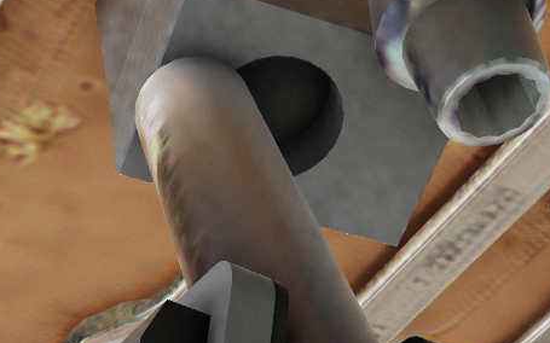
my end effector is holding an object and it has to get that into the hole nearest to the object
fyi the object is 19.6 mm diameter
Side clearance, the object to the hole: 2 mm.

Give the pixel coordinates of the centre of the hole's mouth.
(275, 119)
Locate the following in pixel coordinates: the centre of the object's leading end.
(193, 112)
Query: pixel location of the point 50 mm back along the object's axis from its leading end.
(253, 255)
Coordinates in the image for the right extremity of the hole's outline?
(342, 100)
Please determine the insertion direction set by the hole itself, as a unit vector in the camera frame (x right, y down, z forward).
[-0.14, -0.45, 0.88]
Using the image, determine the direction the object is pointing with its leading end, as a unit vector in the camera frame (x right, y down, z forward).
[-0.20, -0.38, 0.90]
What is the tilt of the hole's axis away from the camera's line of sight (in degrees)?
28.4°
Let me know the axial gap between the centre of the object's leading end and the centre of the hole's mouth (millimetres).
2 mm
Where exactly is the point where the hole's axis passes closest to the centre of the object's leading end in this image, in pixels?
(276, 123)
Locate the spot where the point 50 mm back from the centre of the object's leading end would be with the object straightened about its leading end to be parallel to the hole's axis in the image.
(230, 281)
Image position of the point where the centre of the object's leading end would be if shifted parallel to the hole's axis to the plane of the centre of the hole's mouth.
(192, 108)
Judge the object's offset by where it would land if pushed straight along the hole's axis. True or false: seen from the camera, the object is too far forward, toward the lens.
True
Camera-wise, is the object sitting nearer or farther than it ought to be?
nearer
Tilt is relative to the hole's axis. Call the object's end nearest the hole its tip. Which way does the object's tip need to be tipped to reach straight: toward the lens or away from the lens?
Toward the lens, by 3.2°.
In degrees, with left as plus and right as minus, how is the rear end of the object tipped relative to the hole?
-4.3°
